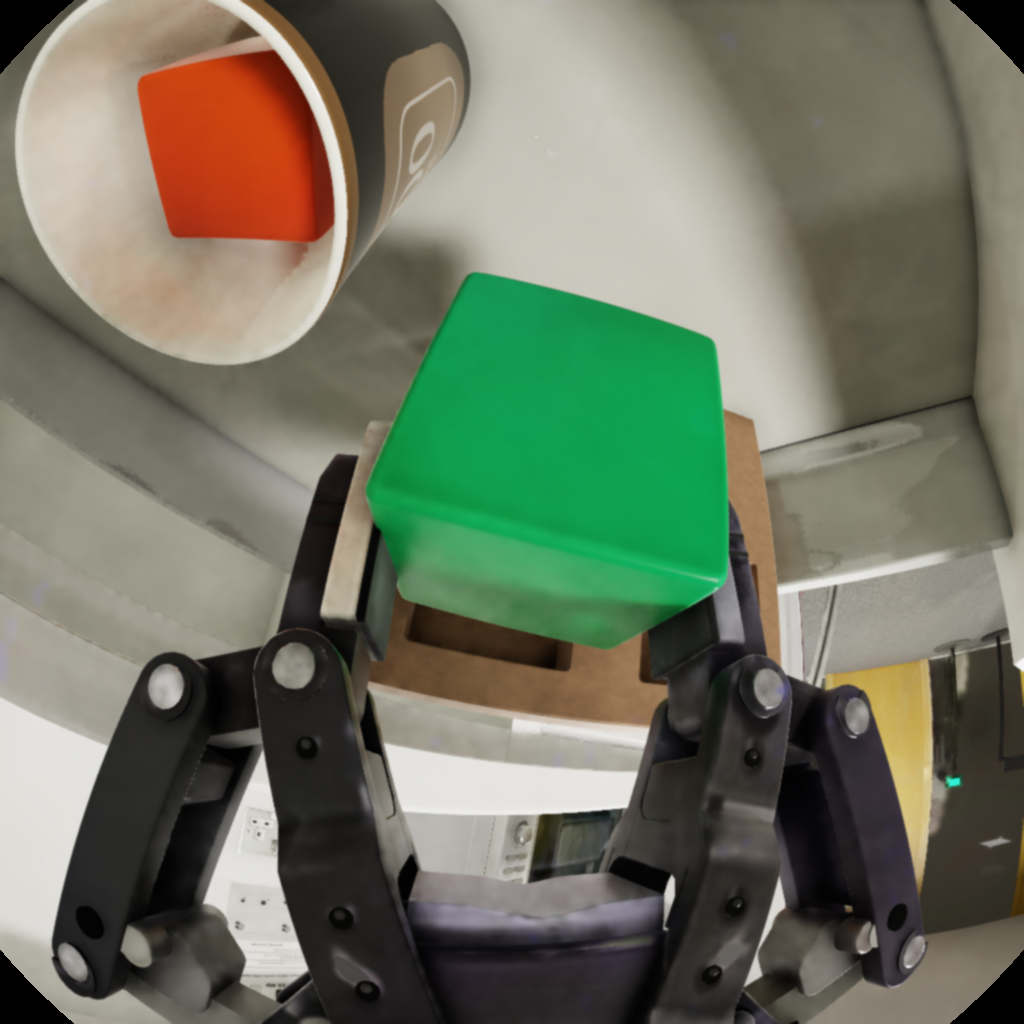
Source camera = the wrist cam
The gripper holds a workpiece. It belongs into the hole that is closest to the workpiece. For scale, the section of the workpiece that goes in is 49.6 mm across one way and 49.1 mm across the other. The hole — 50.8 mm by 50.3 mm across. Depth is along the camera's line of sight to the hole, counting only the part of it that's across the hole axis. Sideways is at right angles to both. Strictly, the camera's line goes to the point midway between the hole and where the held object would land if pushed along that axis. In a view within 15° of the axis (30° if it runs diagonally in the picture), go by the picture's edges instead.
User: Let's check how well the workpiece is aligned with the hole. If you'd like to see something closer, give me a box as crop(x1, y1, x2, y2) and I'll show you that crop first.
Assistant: crop(200, 290, 710, 800)
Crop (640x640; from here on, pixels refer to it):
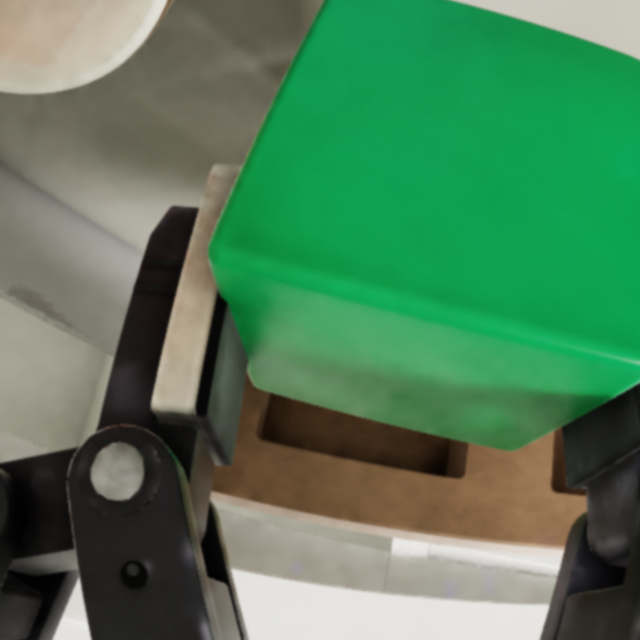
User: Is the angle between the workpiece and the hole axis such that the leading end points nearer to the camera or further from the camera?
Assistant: further
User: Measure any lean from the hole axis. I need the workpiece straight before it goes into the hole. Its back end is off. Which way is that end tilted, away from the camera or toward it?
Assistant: Toward the camera.
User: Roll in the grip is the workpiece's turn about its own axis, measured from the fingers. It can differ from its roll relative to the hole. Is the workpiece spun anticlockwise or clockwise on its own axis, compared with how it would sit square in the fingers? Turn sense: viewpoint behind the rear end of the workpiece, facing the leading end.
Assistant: clockwise
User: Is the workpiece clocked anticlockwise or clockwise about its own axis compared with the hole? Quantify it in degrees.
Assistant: clockwise, 3°
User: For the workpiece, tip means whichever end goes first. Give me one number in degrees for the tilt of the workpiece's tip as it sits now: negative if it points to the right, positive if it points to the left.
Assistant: -3°
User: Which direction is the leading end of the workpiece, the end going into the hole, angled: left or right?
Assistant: right
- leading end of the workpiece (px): (412, 299)
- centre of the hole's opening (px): (378, 361)
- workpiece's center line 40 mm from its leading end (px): (458, 175)
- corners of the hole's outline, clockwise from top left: (301, 251), (483, 293), (464, 479), (253, 438)
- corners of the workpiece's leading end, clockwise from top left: (324, 168), (545, 226), (516, 454), (248, 388)
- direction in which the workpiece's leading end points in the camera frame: [-0.12, 0.44, 0.89]
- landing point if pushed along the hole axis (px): (380, 362)
